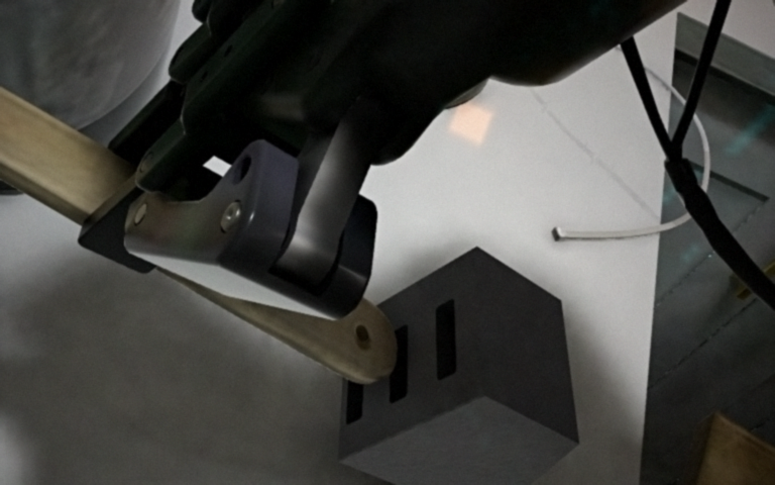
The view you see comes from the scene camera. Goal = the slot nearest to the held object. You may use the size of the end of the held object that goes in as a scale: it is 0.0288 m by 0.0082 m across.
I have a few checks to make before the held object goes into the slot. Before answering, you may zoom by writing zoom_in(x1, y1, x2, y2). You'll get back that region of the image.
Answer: zoom_in(290, 290, 440, 440)
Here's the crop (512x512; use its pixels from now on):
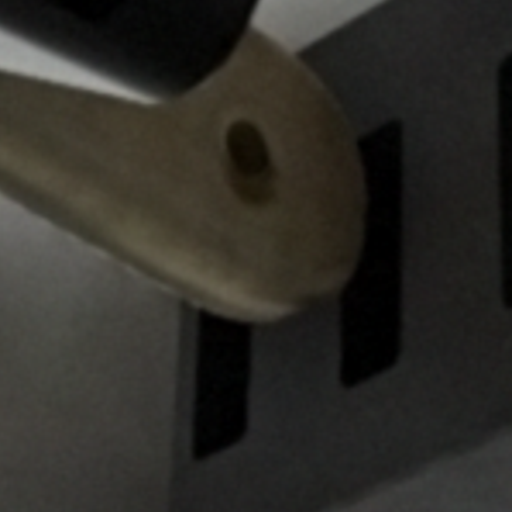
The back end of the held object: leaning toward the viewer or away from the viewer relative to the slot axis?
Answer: toward
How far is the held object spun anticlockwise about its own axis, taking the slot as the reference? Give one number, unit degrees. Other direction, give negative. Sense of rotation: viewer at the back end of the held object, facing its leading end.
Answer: -4
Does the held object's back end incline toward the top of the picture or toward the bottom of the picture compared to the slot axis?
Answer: up
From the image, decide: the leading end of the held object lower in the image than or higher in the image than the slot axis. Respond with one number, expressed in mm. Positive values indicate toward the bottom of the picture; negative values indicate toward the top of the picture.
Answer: 0
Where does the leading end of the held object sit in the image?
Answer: (341, 232)
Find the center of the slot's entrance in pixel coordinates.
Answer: (371, 250)
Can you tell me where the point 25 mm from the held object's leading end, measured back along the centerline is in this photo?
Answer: (171, 134)
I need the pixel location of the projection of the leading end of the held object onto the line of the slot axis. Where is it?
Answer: (339, 234)
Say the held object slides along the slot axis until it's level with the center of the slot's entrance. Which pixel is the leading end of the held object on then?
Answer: (373, 248)
